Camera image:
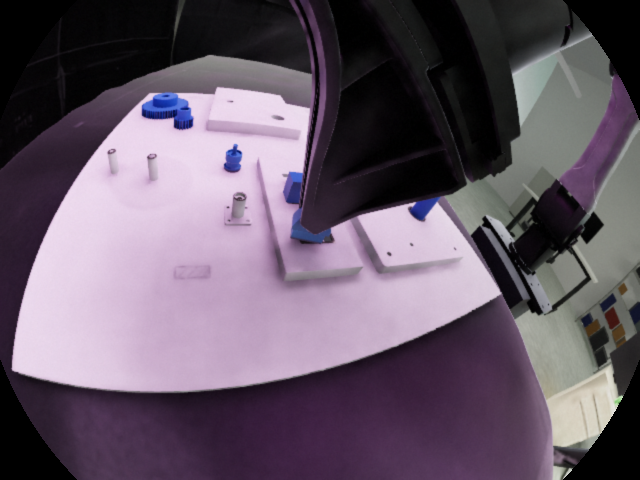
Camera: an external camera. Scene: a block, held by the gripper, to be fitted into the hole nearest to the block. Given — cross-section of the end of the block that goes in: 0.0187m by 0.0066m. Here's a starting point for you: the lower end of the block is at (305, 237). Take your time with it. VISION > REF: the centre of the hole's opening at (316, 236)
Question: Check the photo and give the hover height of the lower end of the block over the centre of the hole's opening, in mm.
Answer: 3
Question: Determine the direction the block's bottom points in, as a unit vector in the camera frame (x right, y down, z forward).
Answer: [-0.33, 0.64, 0.69]
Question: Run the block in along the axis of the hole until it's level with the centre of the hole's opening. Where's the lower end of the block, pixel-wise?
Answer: (304, 240)
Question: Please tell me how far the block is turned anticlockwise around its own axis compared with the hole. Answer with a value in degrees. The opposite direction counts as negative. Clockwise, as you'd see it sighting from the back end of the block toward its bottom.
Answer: -15
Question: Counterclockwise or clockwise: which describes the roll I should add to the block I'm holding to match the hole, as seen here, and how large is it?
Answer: Counterclockwise, 15°.
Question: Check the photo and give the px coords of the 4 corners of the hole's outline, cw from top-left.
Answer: (298, 231), (328, 231), (332, 241), (302, 241)
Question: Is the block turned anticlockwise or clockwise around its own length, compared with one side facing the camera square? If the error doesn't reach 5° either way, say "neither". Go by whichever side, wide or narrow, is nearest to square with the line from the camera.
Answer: Anticlockwise
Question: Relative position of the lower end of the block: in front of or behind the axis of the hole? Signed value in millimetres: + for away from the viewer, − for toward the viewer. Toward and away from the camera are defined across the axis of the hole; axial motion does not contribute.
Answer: -8
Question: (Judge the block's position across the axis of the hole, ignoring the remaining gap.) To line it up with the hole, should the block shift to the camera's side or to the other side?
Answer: the other side
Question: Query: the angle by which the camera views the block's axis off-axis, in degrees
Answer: 45
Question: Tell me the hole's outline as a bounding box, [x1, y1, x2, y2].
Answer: [298, 231, 332, 241]
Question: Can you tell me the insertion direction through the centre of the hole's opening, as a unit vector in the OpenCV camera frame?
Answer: [-0.33, 0.65, 0.68]
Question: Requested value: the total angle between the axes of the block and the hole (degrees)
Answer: 1
